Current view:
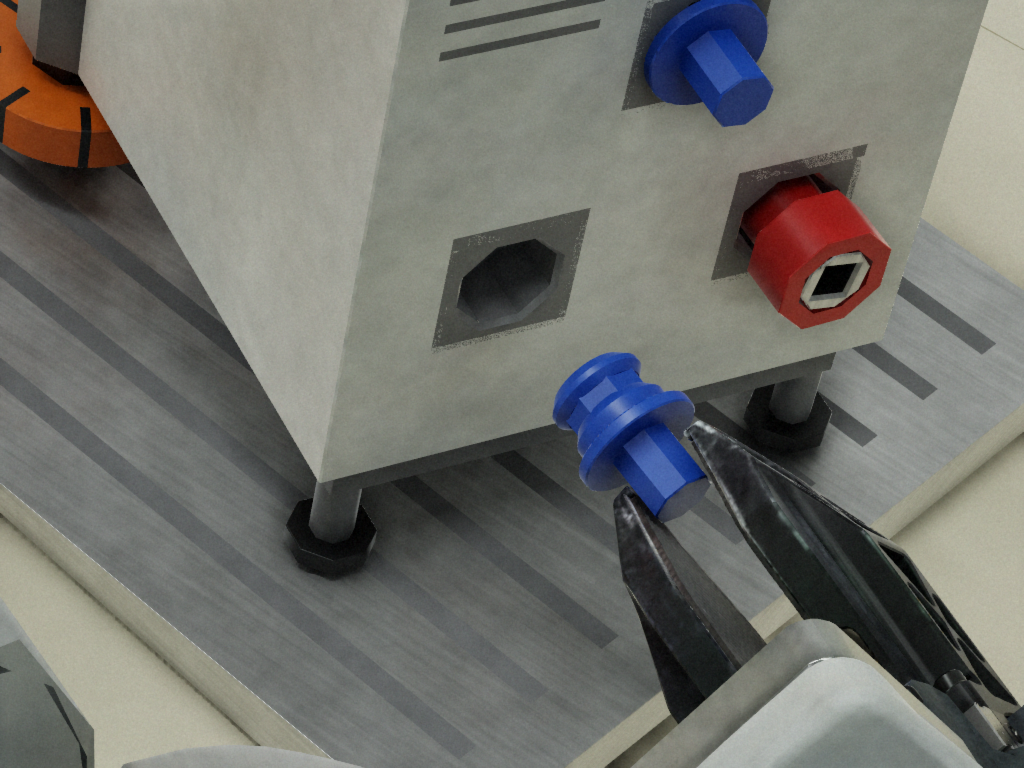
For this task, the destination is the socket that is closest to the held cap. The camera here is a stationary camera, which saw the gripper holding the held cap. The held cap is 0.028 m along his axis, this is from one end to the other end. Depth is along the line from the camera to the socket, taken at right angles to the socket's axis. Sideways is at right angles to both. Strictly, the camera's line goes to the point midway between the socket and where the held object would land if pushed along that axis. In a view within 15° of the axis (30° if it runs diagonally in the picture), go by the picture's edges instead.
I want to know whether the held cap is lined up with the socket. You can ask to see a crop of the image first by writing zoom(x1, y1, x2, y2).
zoom(290, 90, 750, 550)
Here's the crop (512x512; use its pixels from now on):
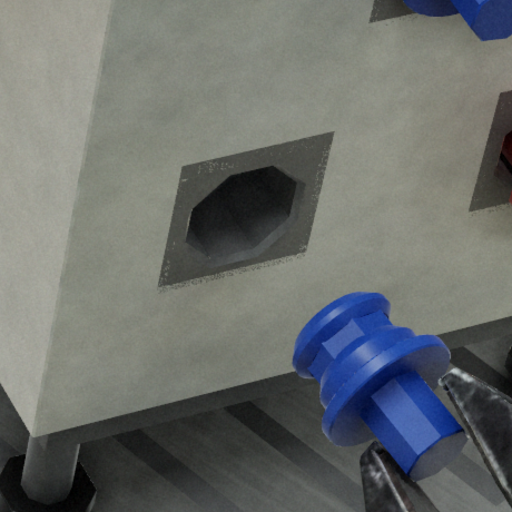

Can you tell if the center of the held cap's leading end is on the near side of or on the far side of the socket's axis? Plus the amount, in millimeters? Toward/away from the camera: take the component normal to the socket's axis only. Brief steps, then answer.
Leading end at [332, 323], socket at [244, 214]
Gap along the axis ≈ 28.9 mm
Pushed straight in, it lands at [249, 198]
Its miss has a component of 10.6 px to the near side
Scale that way ≈ 3.76 px/mm
Offset = 10.6 / 3.76 = 2.8 mm
So: Near side, 2.8 mm

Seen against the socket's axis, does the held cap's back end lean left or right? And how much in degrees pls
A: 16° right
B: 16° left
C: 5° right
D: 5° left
C

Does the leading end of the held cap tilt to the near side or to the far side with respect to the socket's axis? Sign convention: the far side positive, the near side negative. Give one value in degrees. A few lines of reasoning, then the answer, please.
Leading end at [332, 323]
20 mm back along its center line: [408, 418]
If it were straight, that would be at [391, 414]
The difference has a component of 15.3 px to the far side
At about 3.61 px/mm, that's 15.3 / 3.61 = 4.2 mm
Its back end leans asin(4.2 / 20) = 12° that way, so its leading end points to the near side
So: -12

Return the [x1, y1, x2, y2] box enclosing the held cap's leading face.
[286, 285, 377, 362]

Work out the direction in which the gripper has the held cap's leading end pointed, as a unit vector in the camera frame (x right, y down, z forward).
[-0.57, -0.72, 0.39]

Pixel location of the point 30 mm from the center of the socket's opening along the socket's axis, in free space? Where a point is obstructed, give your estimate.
[329, 345]

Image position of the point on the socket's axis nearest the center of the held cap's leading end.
[326, 340]
